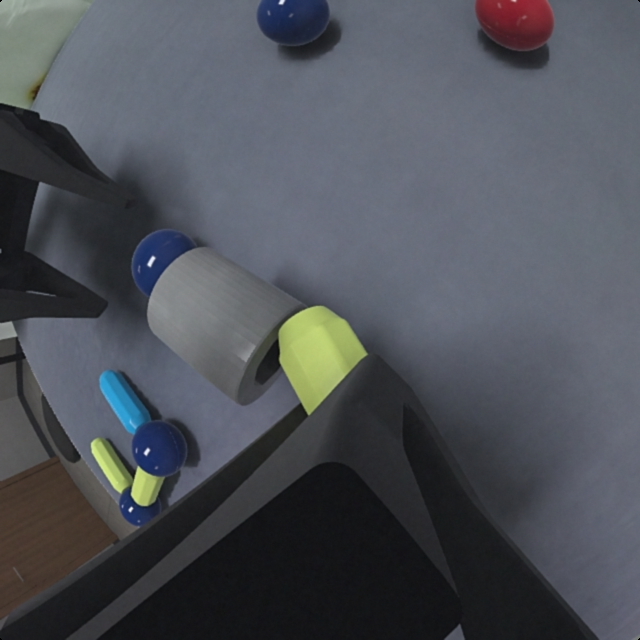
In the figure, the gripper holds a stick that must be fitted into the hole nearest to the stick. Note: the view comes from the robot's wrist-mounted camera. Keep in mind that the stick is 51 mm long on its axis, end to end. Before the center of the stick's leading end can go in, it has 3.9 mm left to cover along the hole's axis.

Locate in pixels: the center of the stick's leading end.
[302, 322]
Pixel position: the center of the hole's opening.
[275, 357]
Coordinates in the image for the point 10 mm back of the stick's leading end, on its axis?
[322, 356]
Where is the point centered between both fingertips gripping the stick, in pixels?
[352, 397]
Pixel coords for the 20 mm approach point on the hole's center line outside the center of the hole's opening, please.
[335, 397]
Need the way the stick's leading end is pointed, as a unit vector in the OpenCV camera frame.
[-0.48, -0.80, 0.36]
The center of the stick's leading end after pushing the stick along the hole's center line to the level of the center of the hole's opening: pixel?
[290, 314]
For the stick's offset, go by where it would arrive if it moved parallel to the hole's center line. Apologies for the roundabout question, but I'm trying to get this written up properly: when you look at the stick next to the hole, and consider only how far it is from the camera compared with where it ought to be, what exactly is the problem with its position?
It's too close to the camera
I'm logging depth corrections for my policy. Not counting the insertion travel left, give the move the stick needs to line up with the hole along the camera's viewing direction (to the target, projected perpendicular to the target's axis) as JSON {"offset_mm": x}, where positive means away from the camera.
{"offset_mm": 10.9}
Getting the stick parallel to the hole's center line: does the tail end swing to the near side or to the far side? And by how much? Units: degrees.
7 deg to the far side
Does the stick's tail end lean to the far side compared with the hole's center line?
No
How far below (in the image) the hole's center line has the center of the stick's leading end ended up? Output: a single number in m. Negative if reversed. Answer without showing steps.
-0.0117
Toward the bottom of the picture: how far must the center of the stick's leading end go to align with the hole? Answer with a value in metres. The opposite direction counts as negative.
0.0117
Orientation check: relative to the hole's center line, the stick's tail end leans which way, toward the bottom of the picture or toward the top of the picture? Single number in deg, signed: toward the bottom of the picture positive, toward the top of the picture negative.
26
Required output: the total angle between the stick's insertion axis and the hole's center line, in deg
27
